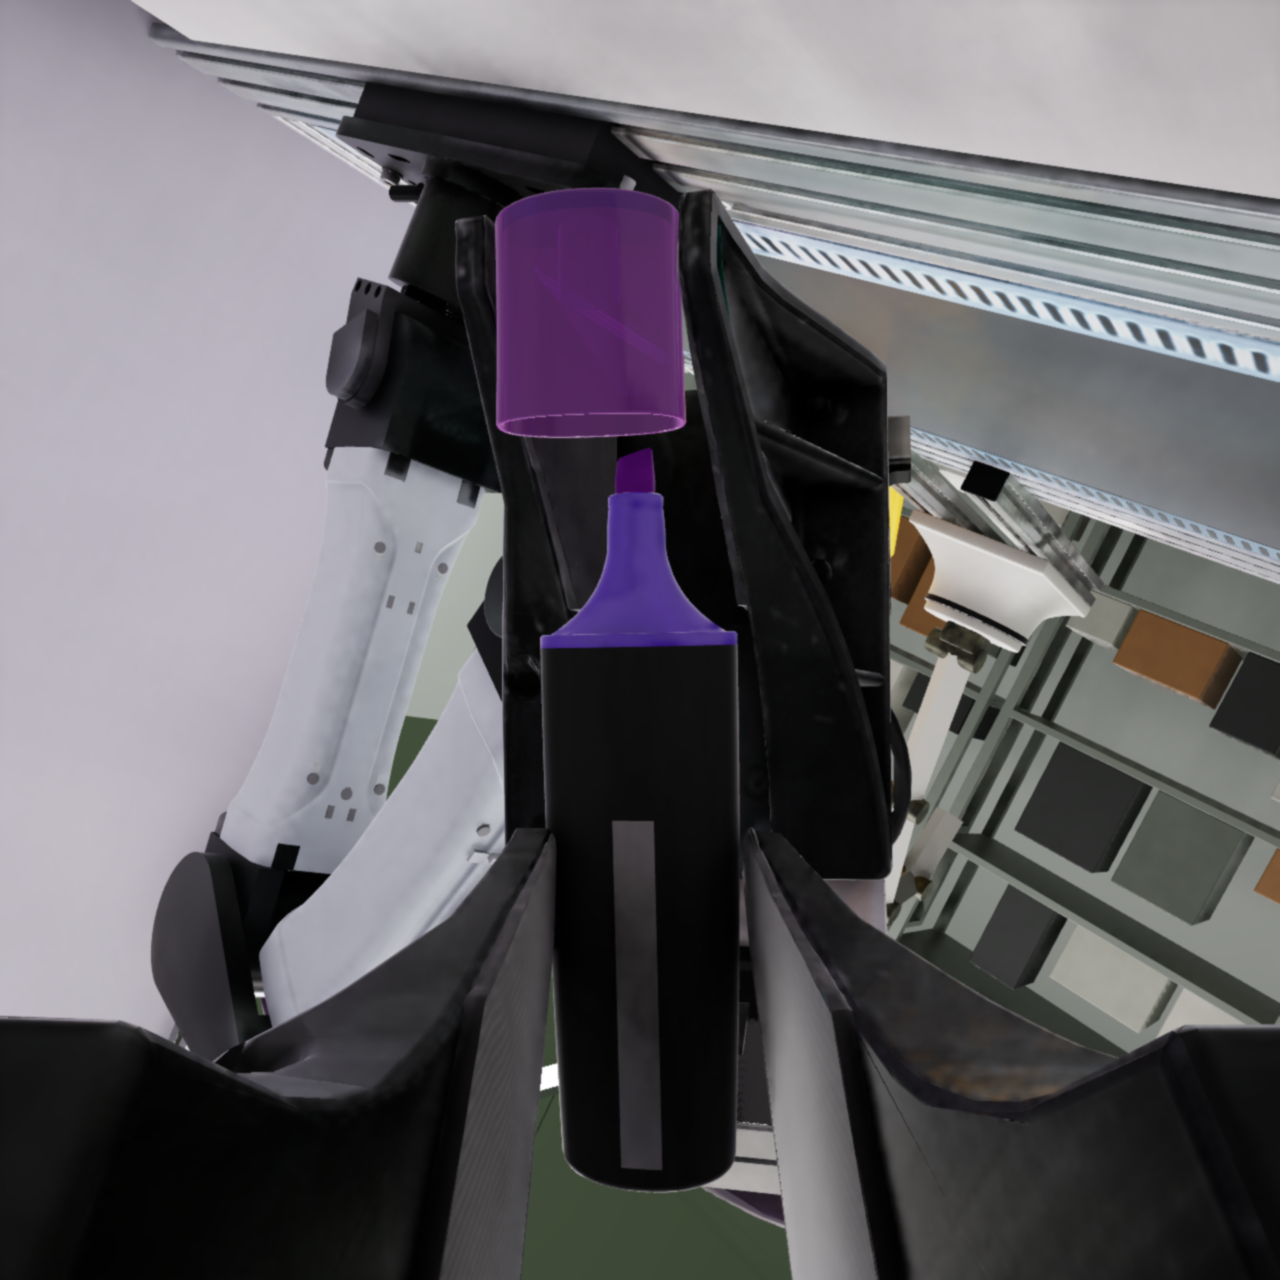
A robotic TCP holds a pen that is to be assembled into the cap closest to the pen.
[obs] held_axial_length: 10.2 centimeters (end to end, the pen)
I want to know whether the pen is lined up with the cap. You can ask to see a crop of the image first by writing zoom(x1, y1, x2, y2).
zoom(420, 280, 820, 680)
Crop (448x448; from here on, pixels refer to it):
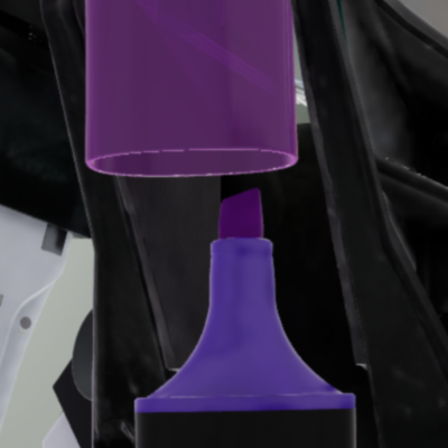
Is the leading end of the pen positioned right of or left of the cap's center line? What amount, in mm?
right, 6.1 mm
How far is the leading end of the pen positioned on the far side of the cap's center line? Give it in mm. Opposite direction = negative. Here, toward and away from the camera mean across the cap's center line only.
-2.9
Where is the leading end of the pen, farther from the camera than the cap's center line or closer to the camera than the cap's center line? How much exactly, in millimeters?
closer, 2.9 mm
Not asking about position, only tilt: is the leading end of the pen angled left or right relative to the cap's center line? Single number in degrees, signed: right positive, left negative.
-0.2
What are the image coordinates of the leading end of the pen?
x=241, y=188
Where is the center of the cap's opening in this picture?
x=192, y=163
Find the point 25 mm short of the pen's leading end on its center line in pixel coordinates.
x=245, y=388
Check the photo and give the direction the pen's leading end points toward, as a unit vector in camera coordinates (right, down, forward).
[-0.02, -1.00, 0.00]
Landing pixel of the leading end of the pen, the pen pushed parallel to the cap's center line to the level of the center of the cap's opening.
x=240, y=157
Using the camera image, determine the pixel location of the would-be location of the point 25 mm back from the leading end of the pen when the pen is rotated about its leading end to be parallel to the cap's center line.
x=244, y=388
